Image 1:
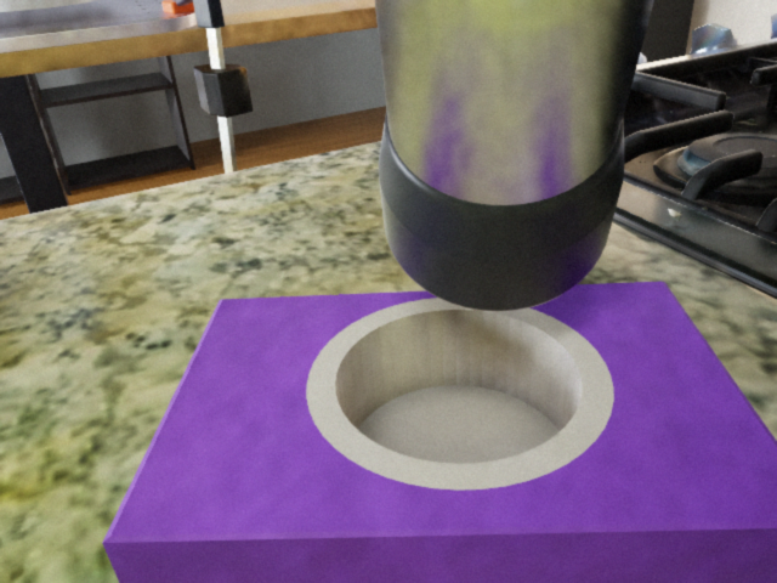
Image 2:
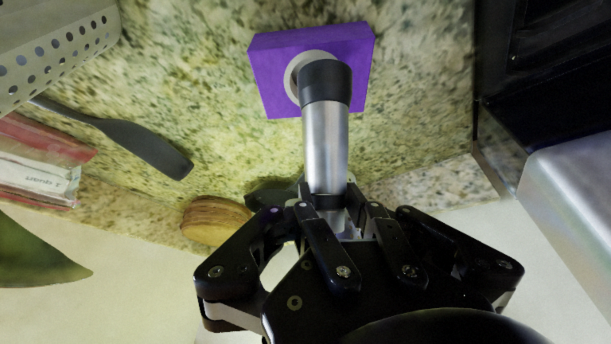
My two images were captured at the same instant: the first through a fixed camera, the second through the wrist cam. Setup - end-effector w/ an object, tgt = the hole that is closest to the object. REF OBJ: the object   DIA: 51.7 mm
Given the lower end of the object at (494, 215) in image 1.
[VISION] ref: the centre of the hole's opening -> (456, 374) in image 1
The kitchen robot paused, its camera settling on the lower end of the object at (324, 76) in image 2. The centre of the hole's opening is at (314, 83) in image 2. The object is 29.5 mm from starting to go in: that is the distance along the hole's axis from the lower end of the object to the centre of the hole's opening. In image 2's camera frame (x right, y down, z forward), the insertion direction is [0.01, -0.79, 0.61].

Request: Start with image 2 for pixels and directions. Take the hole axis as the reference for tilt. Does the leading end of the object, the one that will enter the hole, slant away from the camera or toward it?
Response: toward
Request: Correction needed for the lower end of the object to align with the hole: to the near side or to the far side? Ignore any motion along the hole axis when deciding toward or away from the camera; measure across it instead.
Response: Far side
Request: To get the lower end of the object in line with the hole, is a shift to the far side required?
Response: Yes
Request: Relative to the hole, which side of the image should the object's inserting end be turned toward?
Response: Left
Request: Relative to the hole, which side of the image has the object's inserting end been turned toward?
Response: Right
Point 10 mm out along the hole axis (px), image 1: (455, 338)
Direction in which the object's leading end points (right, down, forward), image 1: [0.10, 0.47, 0.88]
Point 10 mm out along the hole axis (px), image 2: (314, 88)
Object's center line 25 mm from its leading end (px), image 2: (324, 101)
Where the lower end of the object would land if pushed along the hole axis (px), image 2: (323, 62)
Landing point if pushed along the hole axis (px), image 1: (491, 320)
